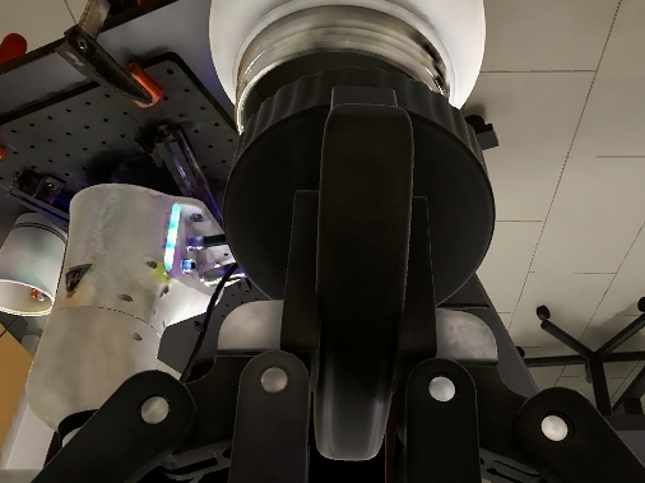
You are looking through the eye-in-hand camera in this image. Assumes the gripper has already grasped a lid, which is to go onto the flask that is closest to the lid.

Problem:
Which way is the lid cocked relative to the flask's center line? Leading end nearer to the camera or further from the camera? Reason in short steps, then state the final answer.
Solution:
If it were straight, the lid would be seen about 51° from end-on
It's seen about 31° from end-on
Its tail end leans 51 - 31 = 20° nearer to the camera, so its leading end points further from the camera
Answer: further

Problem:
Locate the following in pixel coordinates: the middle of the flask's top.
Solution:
x=340, y=130

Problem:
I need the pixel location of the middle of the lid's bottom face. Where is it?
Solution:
x=358, y=183

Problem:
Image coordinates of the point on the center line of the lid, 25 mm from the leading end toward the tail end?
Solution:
x=355, y=236

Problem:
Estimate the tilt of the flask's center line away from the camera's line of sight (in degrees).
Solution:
46

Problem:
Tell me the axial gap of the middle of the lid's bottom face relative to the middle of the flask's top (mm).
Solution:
19.9

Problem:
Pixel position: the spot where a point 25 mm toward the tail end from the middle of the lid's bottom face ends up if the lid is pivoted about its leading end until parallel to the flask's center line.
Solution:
x=354, y=259

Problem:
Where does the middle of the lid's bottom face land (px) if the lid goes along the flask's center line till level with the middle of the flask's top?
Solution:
x=361, y=131

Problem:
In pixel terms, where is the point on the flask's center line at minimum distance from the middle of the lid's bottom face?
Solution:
x=336, y=183
